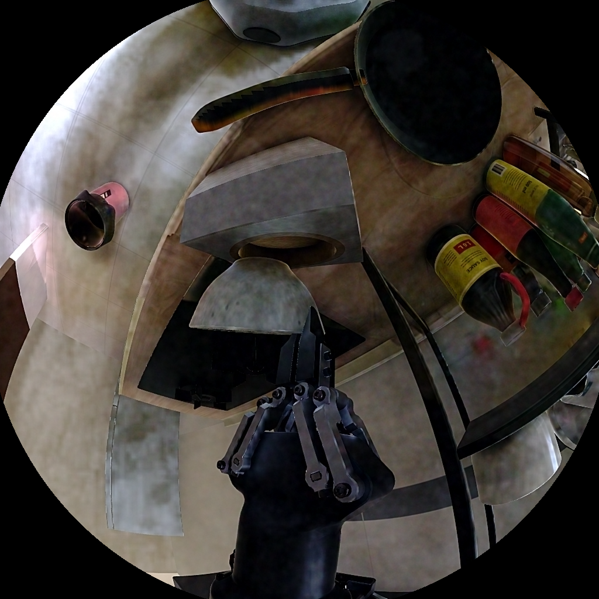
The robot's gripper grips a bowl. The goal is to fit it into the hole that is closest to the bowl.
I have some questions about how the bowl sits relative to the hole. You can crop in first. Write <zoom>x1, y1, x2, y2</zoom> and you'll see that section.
<zoom>120, 190, 400, 470</zoom>
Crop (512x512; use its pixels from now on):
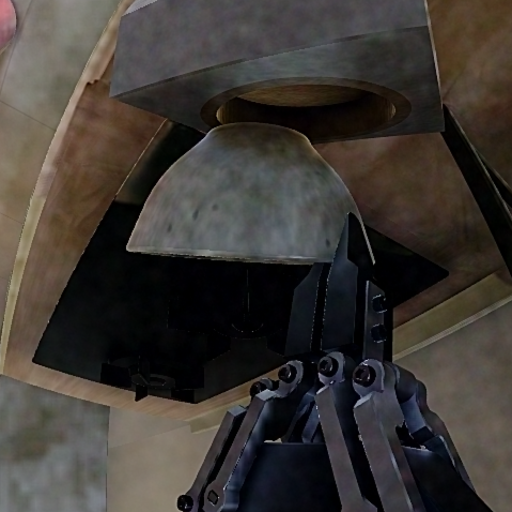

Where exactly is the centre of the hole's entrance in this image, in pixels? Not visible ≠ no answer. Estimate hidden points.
(306, 117)

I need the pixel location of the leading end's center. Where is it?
(258, 140)

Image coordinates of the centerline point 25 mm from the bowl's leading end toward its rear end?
(254, 191)

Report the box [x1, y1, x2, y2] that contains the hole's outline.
[216, 84, 394, 138]

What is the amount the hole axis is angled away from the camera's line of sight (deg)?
73

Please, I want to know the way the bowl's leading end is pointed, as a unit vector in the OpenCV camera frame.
[0.03, -0.98, 0.17]

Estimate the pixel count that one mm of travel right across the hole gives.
2.0

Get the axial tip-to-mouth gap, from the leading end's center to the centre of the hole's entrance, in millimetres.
12.1

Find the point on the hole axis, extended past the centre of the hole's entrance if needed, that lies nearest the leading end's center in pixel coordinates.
(306, 140)

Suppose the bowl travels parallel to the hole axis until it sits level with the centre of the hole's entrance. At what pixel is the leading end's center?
(258, 116)

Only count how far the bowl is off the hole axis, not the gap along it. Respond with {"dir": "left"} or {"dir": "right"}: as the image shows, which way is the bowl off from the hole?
{"dir": "left"}

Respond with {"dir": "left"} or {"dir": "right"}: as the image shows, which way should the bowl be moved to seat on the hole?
{"dir": "right"}

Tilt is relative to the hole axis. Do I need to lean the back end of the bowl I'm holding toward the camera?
No.

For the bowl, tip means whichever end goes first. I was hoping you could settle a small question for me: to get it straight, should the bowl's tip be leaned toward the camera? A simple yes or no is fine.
Yes

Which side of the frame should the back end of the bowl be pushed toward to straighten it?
Right

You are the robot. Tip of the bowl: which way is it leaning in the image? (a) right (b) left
a

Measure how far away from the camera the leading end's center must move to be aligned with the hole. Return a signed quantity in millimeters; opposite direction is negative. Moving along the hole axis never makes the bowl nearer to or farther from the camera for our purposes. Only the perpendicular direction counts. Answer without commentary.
2.0
